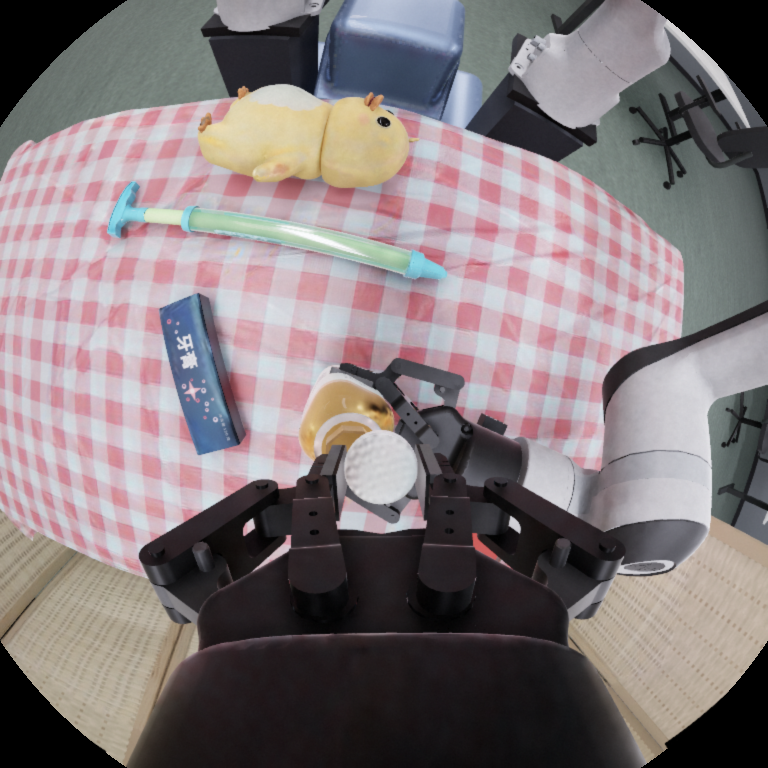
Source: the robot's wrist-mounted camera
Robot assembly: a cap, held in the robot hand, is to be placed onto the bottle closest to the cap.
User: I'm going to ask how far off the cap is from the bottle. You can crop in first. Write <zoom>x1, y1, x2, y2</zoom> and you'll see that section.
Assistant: <zoom>280, 390, 450, 560</zoom>
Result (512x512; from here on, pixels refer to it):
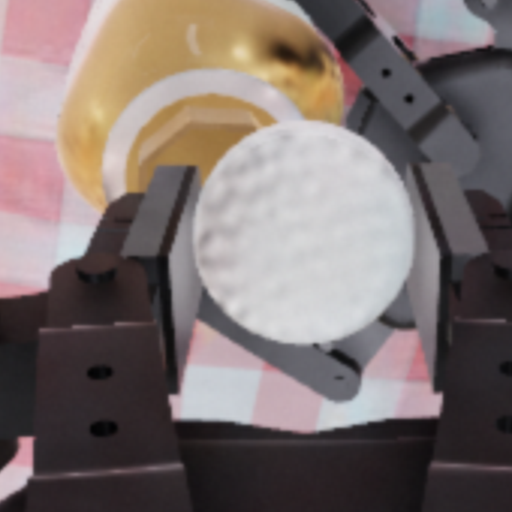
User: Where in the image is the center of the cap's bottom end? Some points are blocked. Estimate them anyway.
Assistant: [303, 224]
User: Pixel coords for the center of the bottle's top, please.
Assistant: [215, 196]
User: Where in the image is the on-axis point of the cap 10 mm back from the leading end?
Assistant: [303, 235]
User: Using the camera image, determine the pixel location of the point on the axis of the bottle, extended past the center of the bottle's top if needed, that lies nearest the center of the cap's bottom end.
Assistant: [221, 227]
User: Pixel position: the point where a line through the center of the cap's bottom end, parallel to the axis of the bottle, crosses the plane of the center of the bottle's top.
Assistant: [291, 194]
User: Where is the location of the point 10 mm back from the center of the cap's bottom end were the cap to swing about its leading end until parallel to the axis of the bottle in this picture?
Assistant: [313, 248]
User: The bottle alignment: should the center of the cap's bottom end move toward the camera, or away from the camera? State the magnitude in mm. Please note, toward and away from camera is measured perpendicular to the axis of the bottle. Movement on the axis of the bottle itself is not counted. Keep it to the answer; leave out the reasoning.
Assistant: toward, 4 mm
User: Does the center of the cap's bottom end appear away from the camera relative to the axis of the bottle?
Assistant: yes
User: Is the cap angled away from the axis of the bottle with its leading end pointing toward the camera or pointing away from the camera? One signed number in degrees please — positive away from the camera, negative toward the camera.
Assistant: 14.9
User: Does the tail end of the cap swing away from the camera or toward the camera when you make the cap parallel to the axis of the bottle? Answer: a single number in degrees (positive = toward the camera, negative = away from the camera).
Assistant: -14.9
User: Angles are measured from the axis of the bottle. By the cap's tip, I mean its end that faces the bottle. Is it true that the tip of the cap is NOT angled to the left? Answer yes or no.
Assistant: yes
